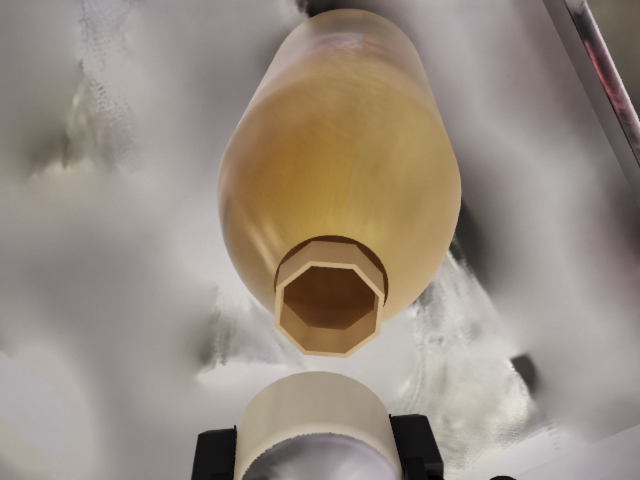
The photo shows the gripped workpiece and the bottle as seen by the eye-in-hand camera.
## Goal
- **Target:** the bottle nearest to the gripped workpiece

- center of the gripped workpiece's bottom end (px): [314, 436]
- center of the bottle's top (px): [328, 311]
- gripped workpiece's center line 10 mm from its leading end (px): [316, 462]
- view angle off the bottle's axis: 30 deg
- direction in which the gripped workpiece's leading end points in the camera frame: [-0.05, -0.34, 0.94]
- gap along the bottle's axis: 34.2 mm
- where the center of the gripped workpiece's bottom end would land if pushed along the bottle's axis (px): [320, 357]
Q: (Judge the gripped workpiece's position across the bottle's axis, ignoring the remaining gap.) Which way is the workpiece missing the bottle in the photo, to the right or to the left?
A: It's missing it to the left.
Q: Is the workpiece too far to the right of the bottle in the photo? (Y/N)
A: N
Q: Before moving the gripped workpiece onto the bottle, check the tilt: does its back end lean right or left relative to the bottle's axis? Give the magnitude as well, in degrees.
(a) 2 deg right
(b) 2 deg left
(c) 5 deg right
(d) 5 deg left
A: c
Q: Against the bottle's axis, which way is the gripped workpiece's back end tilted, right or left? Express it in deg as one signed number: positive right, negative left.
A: 5
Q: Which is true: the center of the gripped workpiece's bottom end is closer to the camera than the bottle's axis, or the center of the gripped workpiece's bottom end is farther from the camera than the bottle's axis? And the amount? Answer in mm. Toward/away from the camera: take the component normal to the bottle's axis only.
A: 14.9 mm farther
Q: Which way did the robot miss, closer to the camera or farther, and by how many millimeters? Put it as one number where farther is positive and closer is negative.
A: +14.9 mm
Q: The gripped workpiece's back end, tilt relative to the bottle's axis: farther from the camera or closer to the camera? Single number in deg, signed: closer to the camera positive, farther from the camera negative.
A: 5
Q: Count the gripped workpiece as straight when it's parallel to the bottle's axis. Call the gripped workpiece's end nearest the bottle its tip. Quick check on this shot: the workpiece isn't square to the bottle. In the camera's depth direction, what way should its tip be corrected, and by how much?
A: Toward the camera, 5°
